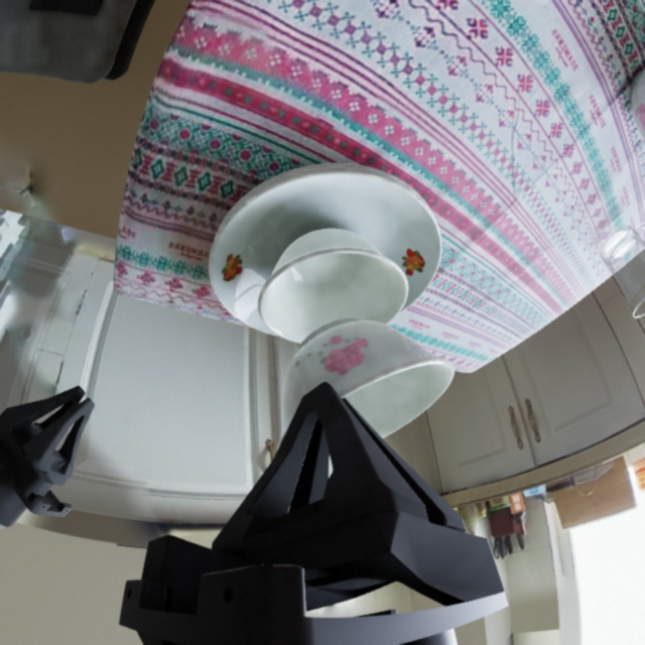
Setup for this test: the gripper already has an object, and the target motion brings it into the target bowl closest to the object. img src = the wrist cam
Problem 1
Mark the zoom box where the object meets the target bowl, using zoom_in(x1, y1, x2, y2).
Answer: zoom_in(130, 140, 480, 490)
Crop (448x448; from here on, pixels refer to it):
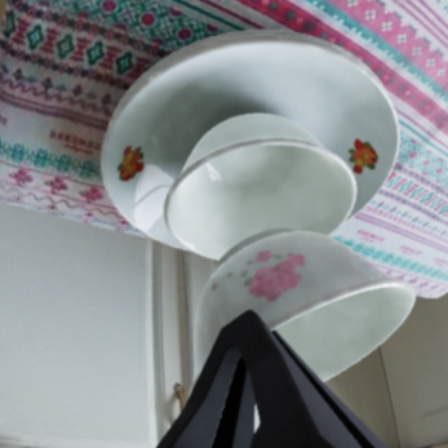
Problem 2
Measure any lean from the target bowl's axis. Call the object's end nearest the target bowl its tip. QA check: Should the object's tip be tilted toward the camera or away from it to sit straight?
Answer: The tip should be tilted 3° toward the camera.
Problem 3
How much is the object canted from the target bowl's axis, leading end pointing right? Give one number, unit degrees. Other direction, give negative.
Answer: -16
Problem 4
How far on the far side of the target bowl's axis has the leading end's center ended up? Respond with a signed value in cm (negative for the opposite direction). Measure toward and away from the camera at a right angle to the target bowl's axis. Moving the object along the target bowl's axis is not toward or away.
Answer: -0.51
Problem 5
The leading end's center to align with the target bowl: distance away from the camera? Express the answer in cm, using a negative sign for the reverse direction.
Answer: 0.51
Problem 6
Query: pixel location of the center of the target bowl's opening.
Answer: [262, 212]
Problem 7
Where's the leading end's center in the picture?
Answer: [261, 265]
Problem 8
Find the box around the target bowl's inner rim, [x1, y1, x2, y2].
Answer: [170, 146, 351, 260]
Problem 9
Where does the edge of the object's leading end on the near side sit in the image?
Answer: [255, 234]
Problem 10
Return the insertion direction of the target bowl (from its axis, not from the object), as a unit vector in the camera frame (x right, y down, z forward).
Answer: [-0.11, -0.82, 0.56]
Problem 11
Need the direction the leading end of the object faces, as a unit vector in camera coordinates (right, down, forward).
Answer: [-0.37, -0.72, 0.58]
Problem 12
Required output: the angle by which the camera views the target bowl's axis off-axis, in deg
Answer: 53°
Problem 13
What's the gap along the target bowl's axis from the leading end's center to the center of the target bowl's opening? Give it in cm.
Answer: 3.57 cm
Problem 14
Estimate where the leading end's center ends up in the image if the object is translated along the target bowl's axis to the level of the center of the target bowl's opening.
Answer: [252, 209]
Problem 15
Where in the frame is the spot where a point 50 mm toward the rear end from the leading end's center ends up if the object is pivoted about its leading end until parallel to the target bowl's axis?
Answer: [276, 362]
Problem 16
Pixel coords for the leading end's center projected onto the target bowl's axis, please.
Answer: [272, 268]
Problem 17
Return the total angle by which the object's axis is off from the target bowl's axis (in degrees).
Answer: 16°
